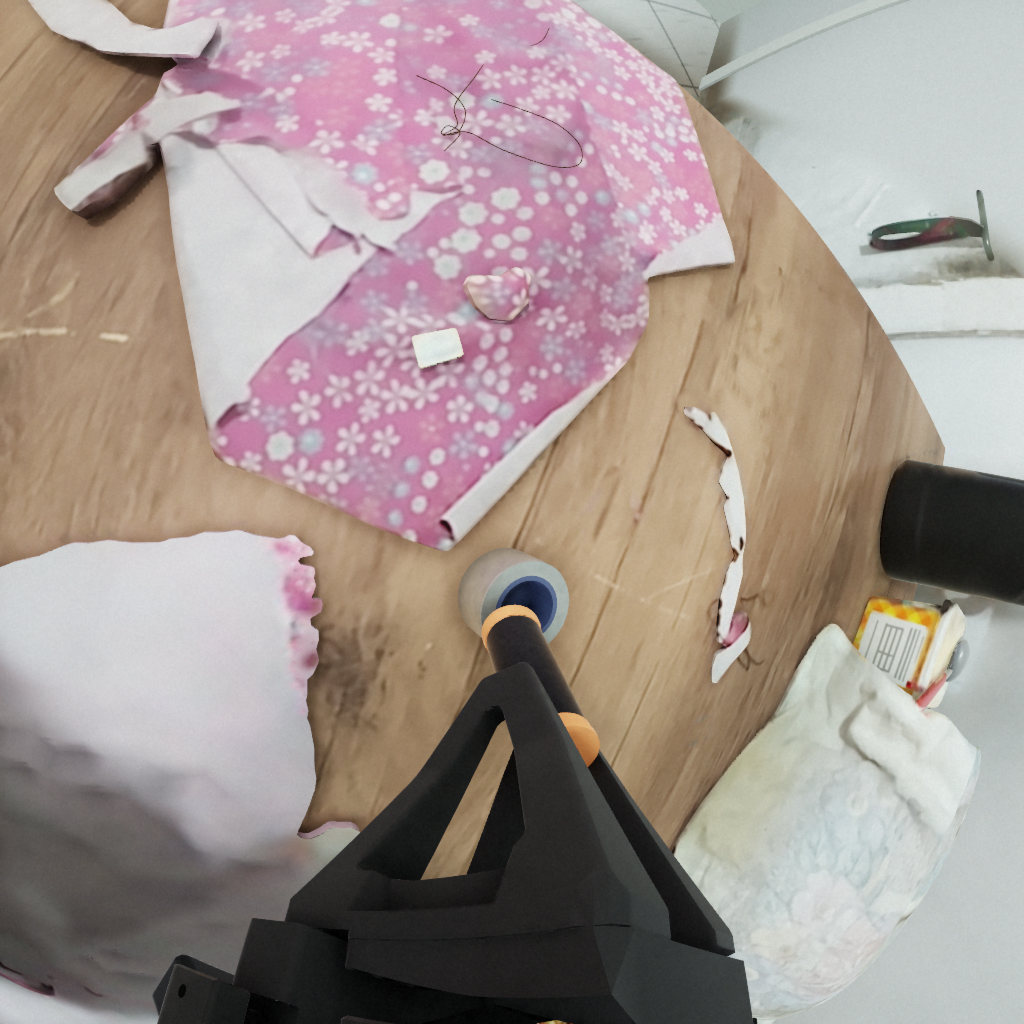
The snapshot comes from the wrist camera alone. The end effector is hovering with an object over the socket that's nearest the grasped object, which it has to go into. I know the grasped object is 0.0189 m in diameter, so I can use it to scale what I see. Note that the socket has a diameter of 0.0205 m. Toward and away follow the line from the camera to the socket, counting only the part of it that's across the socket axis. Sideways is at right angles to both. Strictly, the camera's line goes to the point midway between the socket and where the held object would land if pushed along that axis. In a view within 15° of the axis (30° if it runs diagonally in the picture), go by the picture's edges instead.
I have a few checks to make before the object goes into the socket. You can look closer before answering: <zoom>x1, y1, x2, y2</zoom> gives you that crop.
<zoom>400, 510, 570, 680</zoom>
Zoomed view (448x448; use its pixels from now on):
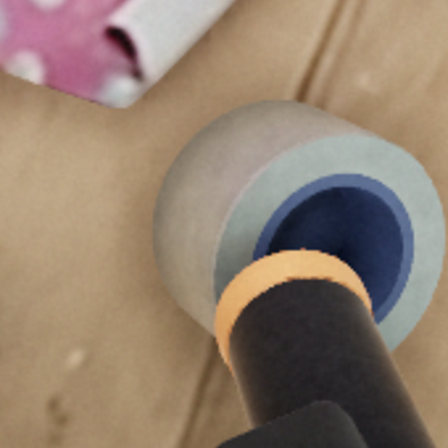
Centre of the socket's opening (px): (334, 263)
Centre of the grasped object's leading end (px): (291, 315)
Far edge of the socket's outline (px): (386, 299)
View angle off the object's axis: 35°
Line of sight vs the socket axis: 35°
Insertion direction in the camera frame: [-0.46, -0.15, 0.88]
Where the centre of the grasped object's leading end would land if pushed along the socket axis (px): (266, 296)

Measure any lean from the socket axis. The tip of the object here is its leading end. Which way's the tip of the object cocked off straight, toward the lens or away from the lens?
Away

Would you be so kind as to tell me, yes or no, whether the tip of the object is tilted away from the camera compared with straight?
Yes

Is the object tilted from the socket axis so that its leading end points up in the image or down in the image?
Up

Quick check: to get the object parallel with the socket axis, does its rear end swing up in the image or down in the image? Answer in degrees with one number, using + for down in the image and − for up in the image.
-17

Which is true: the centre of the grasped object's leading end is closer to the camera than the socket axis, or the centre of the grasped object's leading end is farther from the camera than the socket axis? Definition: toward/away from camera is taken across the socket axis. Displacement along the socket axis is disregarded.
Closer

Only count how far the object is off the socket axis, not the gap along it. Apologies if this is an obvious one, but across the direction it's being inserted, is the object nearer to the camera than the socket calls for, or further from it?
nearer
